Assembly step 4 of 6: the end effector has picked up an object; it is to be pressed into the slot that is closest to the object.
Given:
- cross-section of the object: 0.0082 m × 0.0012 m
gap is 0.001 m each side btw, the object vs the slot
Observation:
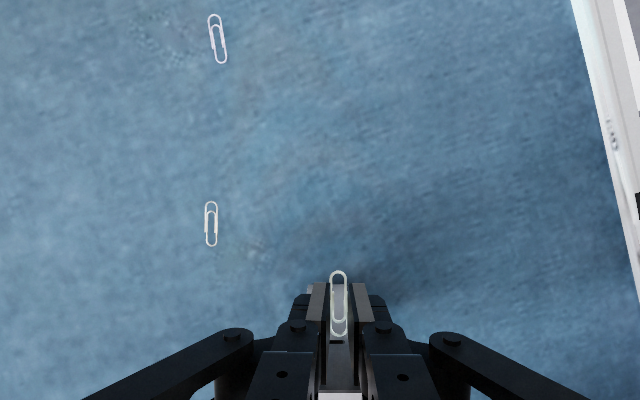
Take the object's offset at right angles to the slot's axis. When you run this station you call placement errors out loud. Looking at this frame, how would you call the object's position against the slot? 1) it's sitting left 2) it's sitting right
2
